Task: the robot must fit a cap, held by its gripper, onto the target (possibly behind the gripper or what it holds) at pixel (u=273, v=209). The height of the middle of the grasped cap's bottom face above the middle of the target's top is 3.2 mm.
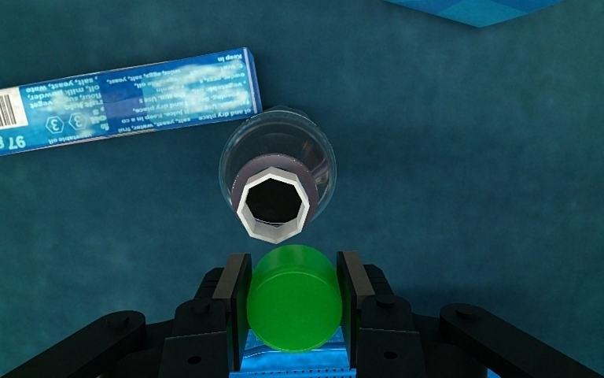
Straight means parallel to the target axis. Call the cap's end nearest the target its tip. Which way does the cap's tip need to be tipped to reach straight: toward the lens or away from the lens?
Away from the lens, by 2.4°.

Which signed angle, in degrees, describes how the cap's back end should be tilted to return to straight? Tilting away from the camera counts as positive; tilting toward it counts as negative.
-2.4°

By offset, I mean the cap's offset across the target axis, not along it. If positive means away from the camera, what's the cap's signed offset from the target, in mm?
+26.6 mm

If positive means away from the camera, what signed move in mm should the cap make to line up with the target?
-26.6 mm
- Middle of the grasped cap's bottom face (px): [294, 285]
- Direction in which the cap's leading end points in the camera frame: [-0.01, -0.24, 0.97]
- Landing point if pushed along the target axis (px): [294, 281]
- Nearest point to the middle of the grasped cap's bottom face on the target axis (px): [272, 211]
